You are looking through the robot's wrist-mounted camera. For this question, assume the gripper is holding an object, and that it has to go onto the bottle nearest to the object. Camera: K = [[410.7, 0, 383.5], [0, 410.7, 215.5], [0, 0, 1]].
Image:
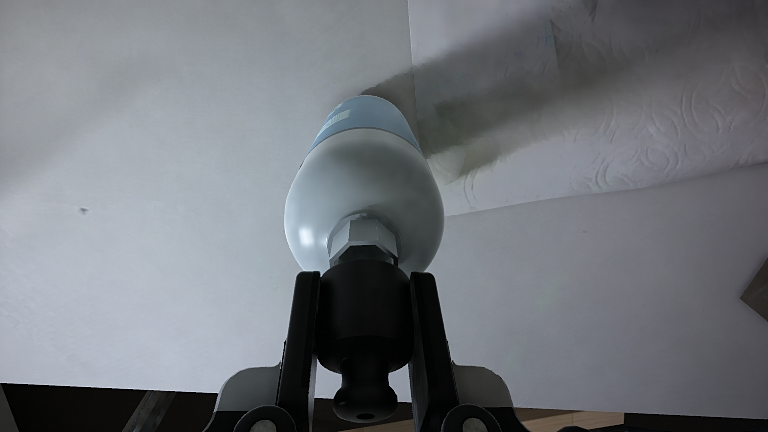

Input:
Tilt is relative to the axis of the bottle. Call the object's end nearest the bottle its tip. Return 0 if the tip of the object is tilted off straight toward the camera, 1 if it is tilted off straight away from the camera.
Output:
0

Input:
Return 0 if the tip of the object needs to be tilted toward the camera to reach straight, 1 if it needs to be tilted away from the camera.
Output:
1

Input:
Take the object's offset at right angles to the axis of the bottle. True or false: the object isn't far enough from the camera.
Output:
False

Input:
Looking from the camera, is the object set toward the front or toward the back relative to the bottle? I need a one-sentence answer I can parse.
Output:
It is set toward the back.
